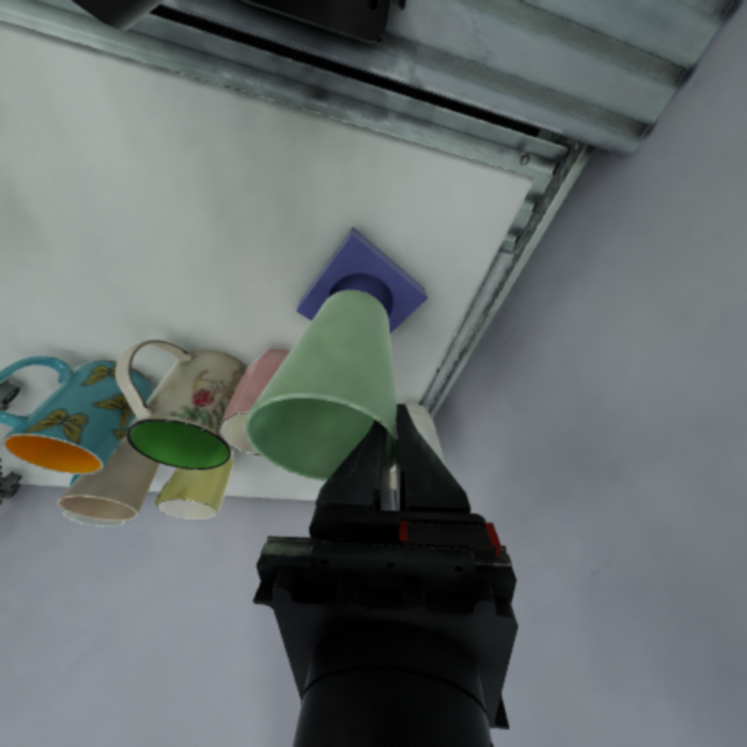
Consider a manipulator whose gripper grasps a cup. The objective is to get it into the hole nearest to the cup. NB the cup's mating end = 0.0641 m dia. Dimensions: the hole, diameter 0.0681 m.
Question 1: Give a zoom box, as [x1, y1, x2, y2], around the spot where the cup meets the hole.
[220, 180, 510, 470]
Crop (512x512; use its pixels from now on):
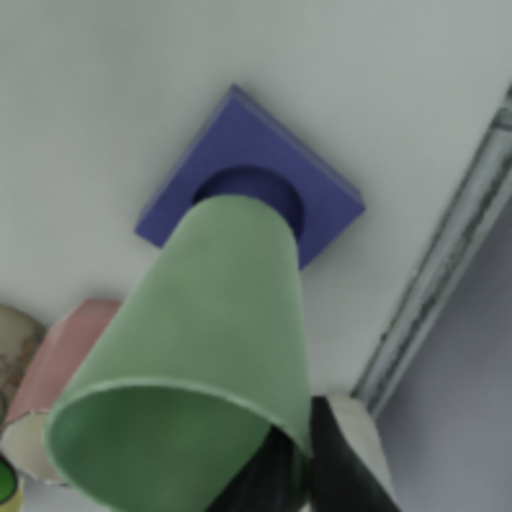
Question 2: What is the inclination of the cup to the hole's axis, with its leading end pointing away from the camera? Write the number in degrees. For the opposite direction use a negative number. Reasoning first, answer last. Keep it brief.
Leading end at [237, 248]
50 mm back along its center line: [220, 312]
If it were straight, that would be at [235, 312]
The difference has a component of 0.7 px farther from the camera
At about 1.75 px/mm, that's 0.7 / 1.75 = 0.4 mm
Its tail end leans asin(0.4 / 50) = 0° that way
Answer: 0
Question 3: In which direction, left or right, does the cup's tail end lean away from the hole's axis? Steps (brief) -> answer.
Leading end at [237, 248]
50 mm back along its center line: [220, 312]
If it were straight, that would be at [235, 312]
The difference has a component of 14.8 px left
At about 2.3 px/mm, that's 14.8 / 2.3 = 6.4 mm
Its tail end leans asin(6.4 / 50) = 7° that way, so its leading end points right
Answer: Left
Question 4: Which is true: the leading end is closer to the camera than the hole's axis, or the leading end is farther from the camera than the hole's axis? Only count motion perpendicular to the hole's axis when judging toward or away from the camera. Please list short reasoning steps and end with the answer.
Leading end at [237, 248], hole at [247, 221]
Gap along the axis ≈ 45.5 mm
Pushed straight in, it lands at [238, 204]
Its miss has a component of 16.6 px closer to the camera
Scale that way ≈ 1.55 px/mm
Offset = 16.6 / 1.55 = 10.7 mm
Answer: Closer
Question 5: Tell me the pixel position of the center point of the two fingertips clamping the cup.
[307, 428]
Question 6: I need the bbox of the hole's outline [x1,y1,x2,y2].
[189, 165, 305, 268]
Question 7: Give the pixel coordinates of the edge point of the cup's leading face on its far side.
[236, 294]
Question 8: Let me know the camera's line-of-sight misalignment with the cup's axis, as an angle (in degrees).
34
